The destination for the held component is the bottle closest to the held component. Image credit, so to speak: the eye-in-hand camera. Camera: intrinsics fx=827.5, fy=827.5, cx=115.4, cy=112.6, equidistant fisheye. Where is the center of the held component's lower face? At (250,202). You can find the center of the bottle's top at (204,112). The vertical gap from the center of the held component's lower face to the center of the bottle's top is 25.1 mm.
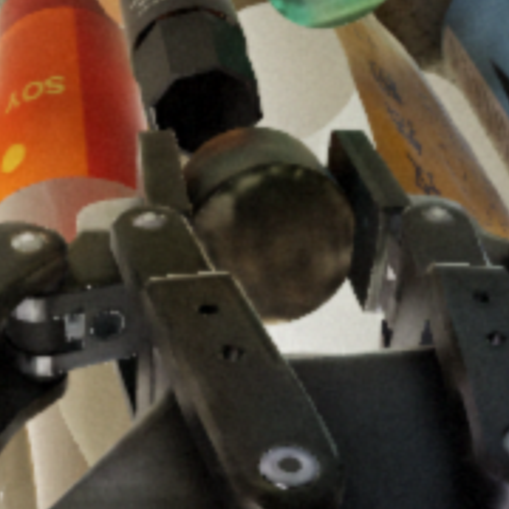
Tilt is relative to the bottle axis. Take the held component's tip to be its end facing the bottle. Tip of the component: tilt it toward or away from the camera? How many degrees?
Toward, 25°
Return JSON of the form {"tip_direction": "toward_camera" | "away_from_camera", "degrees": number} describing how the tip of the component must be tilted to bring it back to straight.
{"tip_direction": "toward_camera", "degrees": 25}
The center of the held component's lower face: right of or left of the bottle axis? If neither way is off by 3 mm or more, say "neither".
right
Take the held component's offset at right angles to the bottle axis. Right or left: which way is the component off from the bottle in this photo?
It's off to the right.
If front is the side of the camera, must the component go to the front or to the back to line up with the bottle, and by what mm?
To the front, 5.7 mm.
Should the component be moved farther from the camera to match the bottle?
No
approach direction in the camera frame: [-0.09, -0.64, 0.76]
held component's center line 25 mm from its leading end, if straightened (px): (276,295)
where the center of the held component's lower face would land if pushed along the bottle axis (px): (229,124)
